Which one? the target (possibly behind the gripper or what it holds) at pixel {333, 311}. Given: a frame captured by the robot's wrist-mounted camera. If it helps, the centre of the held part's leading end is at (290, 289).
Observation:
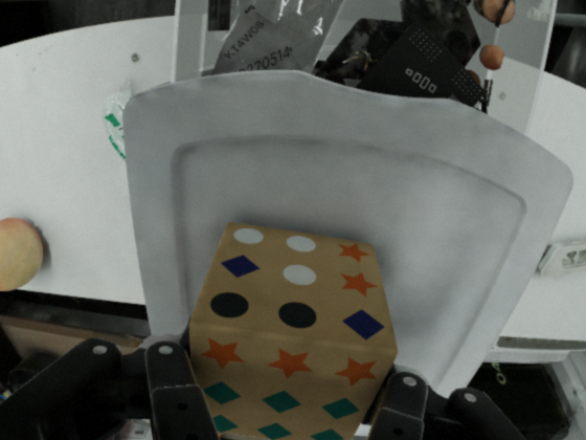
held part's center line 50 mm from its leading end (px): (283, 382)
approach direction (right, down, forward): [0.06, -0.61, 0.79]
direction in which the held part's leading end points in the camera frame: [0.06, -0.62, 0.78]
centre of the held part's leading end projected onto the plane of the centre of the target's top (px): (290, 285)
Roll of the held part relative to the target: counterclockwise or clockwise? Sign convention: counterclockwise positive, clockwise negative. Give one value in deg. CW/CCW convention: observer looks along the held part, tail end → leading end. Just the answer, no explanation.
-2
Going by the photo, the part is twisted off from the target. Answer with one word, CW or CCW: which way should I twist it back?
CCW
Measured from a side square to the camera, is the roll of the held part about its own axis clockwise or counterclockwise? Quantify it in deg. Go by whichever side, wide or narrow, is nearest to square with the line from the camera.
clockwise, 5°
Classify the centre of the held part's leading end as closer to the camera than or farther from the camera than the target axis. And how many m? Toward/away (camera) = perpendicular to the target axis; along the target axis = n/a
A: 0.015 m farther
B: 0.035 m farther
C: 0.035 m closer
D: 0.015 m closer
D
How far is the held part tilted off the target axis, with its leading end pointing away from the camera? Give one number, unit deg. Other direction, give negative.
0
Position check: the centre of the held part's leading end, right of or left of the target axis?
left
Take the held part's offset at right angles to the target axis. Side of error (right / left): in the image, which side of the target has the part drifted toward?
Left
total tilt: 0°
